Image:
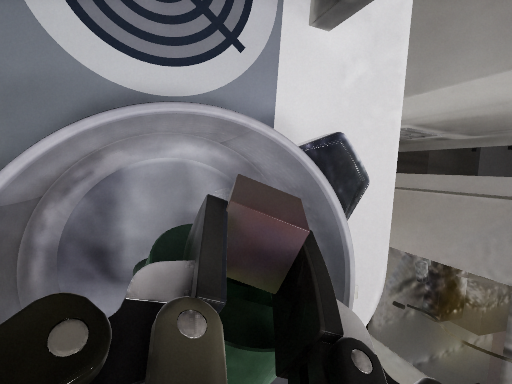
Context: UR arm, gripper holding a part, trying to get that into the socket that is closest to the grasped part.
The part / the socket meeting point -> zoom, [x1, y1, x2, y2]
[130, 120, 340, 330]
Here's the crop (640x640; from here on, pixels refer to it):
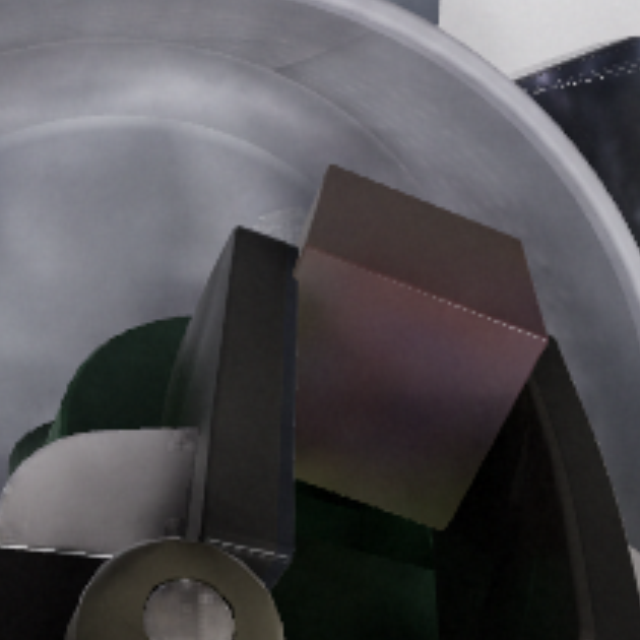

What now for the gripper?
Swing the part's back end 3 degrees right, pivoting on its leading end. Turn it 10 degrees counterclockwise, as seen from its back end. Move the part 2.4 mm farther from the camera. Then guide it straight in.

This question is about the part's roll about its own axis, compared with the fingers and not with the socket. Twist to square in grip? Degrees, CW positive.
-10°

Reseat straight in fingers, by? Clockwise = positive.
-10°

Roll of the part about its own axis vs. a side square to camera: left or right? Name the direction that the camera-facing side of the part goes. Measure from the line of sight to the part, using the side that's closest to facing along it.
Right

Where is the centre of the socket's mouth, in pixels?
[325, 466]

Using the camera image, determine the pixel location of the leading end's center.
[342, 424]

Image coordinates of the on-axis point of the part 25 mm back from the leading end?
[427, 242]

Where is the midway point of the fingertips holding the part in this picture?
[363, 351]

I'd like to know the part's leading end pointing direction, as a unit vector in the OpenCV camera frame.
[-0.38, 0.86, 0.34]

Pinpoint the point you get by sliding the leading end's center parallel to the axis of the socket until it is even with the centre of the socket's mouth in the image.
[316, 474]

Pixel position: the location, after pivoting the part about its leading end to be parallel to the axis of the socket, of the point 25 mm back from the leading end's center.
[438, 245]
